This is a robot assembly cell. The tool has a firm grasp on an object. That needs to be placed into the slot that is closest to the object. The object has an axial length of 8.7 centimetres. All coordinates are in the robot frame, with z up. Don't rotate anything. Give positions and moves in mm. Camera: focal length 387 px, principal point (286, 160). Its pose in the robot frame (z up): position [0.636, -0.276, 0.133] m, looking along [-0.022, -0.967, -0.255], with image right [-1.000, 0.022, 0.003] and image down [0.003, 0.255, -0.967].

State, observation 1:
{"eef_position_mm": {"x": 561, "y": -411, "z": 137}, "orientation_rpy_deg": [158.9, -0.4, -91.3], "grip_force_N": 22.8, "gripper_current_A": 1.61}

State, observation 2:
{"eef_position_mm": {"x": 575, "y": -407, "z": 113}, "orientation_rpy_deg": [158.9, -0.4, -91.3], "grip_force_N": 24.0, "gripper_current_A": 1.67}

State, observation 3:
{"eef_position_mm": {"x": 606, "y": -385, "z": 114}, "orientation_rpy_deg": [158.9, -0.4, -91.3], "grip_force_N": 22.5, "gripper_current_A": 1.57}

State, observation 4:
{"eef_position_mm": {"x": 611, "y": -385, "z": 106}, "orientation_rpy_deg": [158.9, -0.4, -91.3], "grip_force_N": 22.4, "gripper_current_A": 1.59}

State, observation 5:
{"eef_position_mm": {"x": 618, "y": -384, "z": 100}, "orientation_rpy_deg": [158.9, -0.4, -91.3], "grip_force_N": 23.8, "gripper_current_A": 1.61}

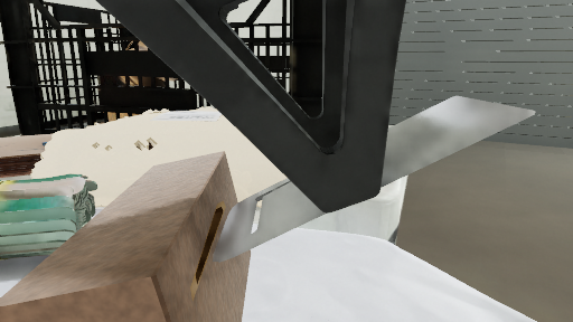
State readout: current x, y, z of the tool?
{"x": 618, "y": -384, "z": 100}
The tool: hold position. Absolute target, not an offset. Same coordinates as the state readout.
{"x": 618, "y": -384, "z": 100}
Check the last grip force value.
23.8 N
